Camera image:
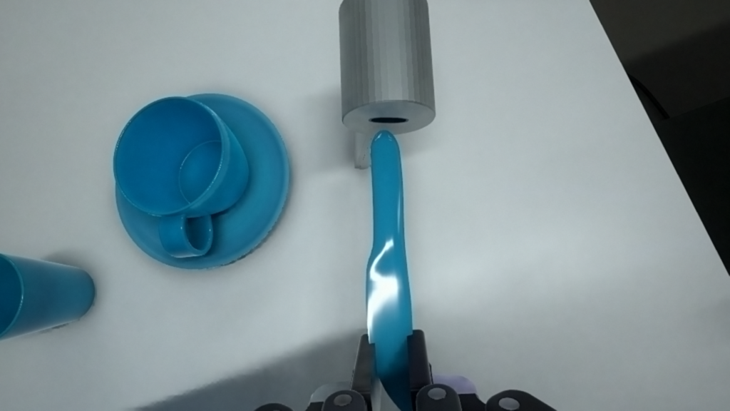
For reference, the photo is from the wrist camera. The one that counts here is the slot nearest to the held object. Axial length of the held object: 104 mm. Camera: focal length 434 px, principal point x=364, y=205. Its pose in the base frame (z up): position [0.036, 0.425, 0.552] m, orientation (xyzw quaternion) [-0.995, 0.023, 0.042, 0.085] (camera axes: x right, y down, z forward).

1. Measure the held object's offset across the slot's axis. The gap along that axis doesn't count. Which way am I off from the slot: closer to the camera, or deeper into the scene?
Deeper into the scene.
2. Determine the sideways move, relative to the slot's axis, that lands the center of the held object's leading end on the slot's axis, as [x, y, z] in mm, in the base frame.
[2.1, 0.0, 4.7]
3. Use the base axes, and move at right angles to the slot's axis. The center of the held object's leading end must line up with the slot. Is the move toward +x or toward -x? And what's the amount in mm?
+x, 2.1 mm
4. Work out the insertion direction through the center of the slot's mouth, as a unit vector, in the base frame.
[0.00, 1.00, 0.00]
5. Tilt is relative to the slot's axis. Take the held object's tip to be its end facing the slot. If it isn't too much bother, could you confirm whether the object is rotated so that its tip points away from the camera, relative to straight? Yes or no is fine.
Yes
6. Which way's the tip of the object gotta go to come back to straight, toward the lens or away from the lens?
Toward
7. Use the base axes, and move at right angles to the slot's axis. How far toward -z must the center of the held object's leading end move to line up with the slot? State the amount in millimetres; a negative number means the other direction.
-4.7
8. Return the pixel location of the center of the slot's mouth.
x=388, y=120
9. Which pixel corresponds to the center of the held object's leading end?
x=384, y=131
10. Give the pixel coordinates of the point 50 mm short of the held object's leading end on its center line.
x=389, y=257
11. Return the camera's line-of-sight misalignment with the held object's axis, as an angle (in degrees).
69 degrees
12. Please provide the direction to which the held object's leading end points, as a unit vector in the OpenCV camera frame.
[-0.04, -0.98, 0.20]
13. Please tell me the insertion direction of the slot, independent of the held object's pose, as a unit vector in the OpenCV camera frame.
[-0.04, -0.98, 0.17]
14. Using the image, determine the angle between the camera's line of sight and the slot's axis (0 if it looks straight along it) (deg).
69 degrees
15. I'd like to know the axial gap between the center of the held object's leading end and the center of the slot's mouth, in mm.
2.5 mm
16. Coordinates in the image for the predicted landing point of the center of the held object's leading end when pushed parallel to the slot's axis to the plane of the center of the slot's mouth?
x=383, y=124
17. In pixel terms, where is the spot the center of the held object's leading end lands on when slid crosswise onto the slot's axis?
x=389, y=126
